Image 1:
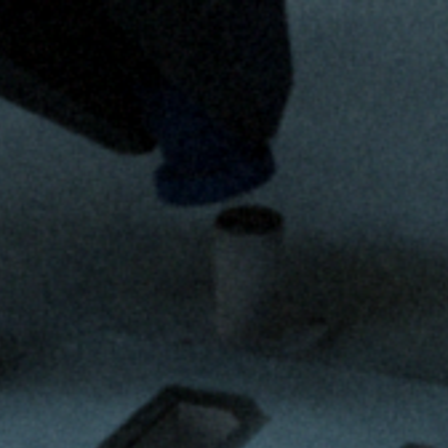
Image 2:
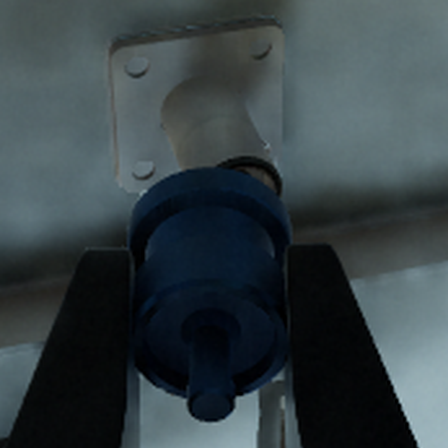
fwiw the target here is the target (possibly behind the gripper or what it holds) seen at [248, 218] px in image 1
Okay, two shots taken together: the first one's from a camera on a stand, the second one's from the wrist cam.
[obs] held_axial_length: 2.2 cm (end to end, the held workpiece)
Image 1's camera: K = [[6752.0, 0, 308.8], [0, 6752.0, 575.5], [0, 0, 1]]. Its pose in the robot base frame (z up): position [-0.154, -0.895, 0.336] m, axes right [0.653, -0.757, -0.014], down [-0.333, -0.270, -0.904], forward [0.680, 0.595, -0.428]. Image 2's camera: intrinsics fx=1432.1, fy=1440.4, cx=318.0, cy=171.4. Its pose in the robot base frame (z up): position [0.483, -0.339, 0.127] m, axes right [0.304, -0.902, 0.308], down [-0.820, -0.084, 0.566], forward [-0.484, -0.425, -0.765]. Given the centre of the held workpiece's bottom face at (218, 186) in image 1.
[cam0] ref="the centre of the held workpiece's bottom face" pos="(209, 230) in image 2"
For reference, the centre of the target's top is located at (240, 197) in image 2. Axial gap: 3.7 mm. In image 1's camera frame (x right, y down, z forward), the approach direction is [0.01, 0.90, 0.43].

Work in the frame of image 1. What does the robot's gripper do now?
Tilt the held workpiece's tail end 12.7 degrees right and 6.4 degrees closer to the camera, pivoting on its leading end. Shift the held workpiece 4 mm right and 1 mm closer to the camera. Then guide it straight on.
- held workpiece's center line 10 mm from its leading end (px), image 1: (198, 108)
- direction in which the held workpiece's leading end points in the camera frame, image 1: [0.24, 0.92, 0.32]
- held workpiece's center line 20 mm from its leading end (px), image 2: (210, 386)
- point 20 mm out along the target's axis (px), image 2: (305, 338)
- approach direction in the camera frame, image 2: [-0.31, -0.57, 0.76]
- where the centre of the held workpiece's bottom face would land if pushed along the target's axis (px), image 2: (199, 206)
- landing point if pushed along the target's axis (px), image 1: (218, 214)
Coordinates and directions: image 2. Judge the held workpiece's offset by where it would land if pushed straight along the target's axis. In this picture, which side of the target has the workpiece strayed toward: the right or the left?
It has strayed toward the left.
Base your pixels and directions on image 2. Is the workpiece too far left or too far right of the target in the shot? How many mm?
Left, 4 mm
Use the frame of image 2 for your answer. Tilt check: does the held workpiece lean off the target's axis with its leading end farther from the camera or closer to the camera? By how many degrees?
farther, 4.8 degrees
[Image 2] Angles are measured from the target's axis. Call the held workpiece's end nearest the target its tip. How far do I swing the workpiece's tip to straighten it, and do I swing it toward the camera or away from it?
4.8°, toward the camera
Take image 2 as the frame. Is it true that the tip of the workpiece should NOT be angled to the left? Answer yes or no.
no
